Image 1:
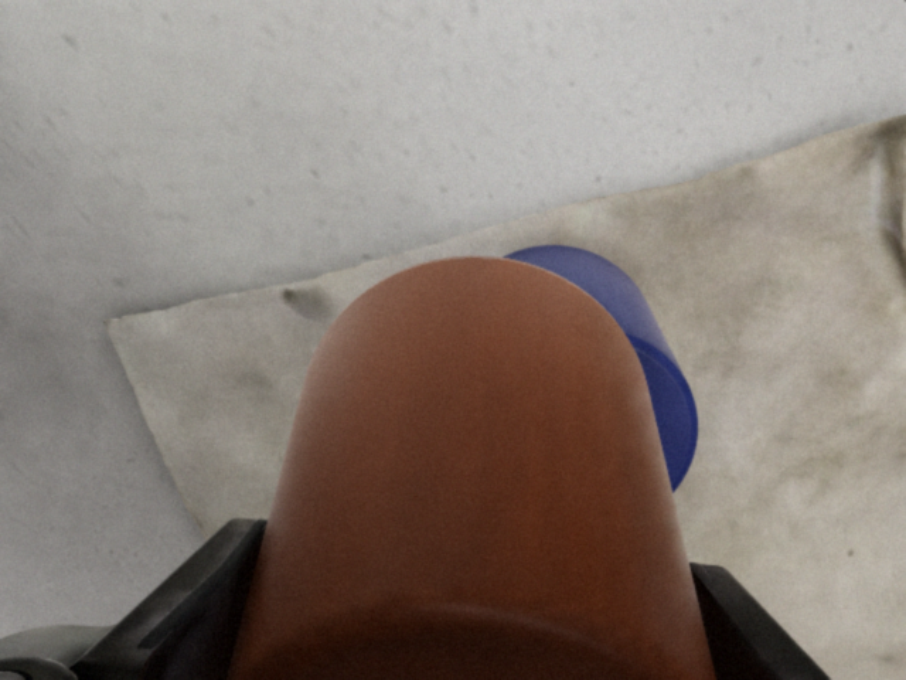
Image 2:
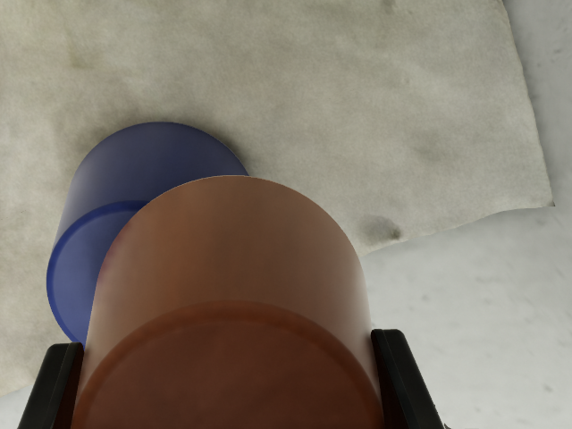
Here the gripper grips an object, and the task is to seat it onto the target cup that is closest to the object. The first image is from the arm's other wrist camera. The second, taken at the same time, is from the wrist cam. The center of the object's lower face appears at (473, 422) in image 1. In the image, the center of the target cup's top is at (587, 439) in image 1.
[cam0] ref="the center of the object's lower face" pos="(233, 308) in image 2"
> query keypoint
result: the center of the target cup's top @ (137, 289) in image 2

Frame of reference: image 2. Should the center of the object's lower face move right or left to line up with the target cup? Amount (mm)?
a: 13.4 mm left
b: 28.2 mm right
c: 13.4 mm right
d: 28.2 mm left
d
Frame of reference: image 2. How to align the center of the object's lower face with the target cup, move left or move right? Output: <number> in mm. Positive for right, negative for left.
-28.2
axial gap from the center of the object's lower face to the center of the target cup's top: 6.2 mm
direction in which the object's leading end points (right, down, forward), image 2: [-0.07, -0.17, 0.98]
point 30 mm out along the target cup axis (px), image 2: (121, 335)
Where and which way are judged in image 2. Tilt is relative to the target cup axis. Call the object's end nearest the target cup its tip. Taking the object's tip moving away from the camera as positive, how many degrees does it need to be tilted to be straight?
-6°
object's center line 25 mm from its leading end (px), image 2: (232, 338)
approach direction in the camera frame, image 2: [-0.08, -0.27, 0.96]
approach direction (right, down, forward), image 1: [0.04, -0.25, 0.97]
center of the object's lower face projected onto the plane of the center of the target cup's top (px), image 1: (473, 412)
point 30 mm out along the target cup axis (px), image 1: (616, 503)
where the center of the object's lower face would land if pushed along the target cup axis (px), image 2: (233, 299)
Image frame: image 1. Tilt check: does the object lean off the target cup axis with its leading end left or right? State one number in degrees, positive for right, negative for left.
1
